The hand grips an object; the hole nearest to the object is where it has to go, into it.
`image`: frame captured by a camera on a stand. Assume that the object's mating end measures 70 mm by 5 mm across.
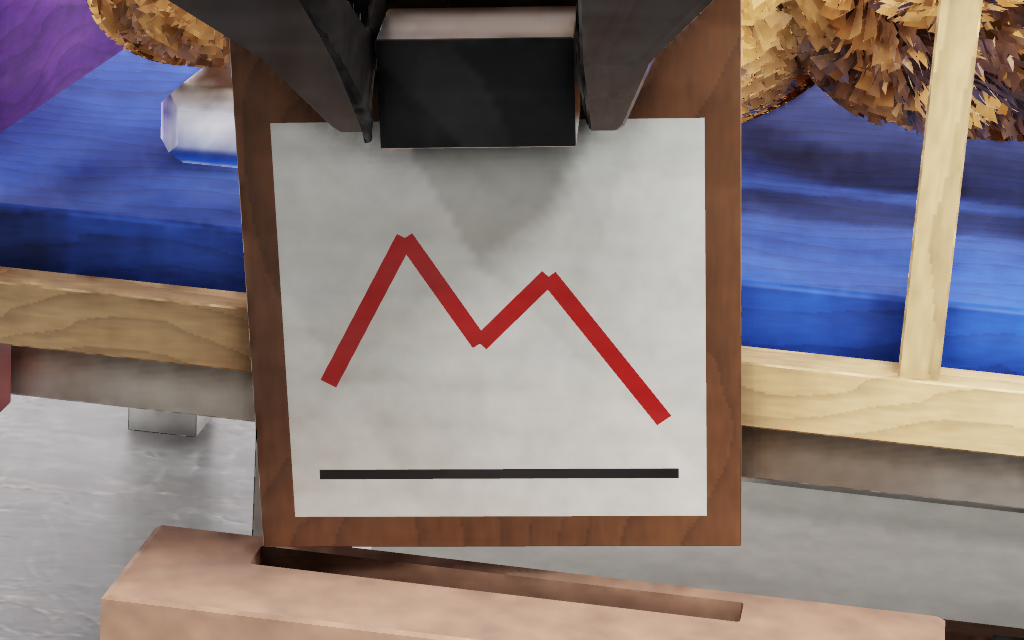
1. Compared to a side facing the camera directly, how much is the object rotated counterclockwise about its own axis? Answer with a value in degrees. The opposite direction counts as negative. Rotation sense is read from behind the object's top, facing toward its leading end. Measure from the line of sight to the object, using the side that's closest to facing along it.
-4.4
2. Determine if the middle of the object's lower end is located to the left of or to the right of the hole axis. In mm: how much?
1 mm right
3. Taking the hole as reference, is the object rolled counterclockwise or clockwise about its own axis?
counterclockwise
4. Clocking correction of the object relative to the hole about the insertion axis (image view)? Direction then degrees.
CW 5.5 deg
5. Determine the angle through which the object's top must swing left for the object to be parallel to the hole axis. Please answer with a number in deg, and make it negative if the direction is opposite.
-5.2
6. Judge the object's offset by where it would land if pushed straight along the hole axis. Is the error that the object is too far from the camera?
Yes
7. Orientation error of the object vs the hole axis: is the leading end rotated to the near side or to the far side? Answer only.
far side
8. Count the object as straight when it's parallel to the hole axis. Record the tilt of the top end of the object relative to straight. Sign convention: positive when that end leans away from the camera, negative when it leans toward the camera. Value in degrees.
-3.7°
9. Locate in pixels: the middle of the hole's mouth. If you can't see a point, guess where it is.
(495, 583)
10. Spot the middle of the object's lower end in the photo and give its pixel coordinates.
(502, 540)
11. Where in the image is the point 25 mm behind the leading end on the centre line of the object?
(496, 382)
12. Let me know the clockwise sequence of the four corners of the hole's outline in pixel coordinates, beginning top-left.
(261, 545), (743, 602), (739, 622), (249, 563)
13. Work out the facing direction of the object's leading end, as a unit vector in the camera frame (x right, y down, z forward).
[0.03, 0.93, 0.36]
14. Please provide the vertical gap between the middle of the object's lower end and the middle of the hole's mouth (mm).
6
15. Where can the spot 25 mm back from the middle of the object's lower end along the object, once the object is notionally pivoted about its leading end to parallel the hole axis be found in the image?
(512, 378)
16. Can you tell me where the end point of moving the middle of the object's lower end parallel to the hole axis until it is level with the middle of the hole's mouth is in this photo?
(499, 576)
